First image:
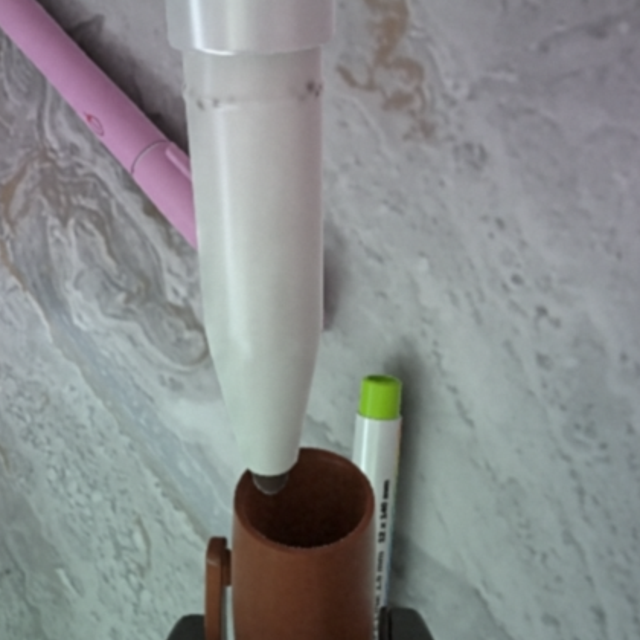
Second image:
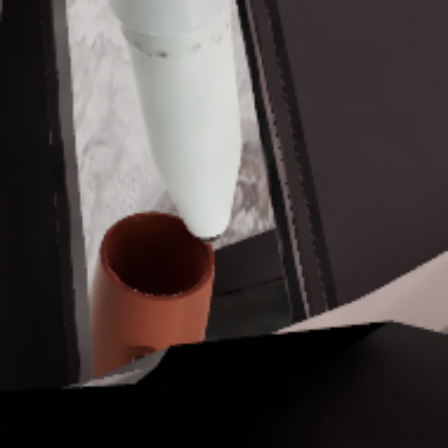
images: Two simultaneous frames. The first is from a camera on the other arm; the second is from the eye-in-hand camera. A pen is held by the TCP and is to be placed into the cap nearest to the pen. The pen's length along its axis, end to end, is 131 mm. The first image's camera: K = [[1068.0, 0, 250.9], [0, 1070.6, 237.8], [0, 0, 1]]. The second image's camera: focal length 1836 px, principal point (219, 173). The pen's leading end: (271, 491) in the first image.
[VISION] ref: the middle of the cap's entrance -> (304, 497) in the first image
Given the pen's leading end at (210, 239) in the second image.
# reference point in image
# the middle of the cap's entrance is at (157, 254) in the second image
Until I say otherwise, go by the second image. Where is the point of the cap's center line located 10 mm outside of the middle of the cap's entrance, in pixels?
(171, 181)

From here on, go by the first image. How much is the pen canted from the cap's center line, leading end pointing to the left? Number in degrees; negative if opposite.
-2

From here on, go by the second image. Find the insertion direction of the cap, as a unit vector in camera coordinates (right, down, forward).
[-0.14, 0.67, 0.72]

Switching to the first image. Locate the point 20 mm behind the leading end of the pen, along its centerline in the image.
(259, 221)

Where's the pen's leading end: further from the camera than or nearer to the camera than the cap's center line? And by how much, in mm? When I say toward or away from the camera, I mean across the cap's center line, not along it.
nearer, 3.9 mm

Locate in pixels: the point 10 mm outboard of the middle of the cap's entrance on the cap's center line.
(304, 398)

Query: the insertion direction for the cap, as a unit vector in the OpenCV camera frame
[0.02, 0.83, 0.56]

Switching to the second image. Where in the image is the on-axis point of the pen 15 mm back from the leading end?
(193, 130)

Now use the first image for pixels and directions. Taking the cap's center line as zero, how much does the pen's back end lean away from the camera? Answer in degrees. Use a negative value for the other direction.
14

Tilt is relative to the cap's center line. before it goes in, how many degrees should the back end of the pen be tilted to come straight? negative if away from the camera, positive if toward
+14°

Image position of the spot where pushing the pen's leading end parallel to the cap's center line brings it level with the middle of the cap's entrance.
(272, 538)

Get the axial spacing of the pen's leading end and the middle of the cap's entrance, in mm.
4.9 mm

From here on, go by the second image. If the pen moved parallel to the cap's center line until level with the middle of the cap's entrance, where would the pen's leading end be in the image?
(203, 273)

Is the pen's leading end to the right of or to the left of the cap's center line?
right

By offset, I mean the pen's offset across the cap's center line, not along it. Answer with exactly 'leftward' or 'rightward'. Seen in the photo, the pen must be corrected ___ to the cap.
leftward

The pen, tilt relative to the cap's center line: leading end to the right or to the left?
right

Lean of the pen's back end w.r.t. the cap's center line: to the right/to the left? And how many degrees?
left, 13 degrees
